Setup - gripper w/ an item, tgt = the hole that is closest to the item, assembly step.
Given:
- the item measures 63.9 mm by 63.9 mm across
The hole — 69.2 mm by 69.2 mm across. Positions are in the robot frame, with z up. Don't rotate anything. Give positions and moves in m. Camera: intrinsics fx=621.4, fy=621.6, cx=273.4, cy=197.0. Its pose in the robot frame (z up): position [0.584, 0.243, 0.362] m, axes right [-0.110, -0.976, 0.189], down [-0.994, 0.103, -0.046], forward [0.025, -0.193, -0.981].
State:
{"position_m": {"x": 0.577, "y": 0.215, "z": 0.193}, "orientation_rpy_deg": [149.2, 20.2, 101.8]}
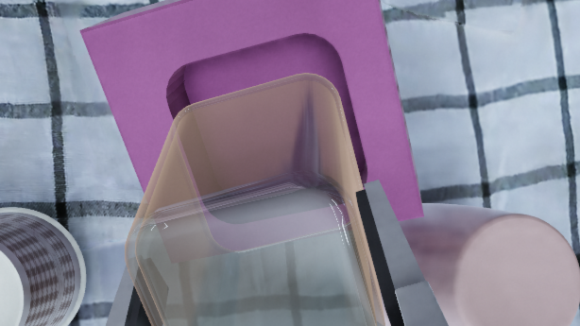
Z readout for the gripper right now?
0.193
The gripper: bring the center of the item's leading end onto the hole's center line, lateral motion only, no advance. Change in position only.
{"x": 0.008, "y": 0.003, "z": 0.003}
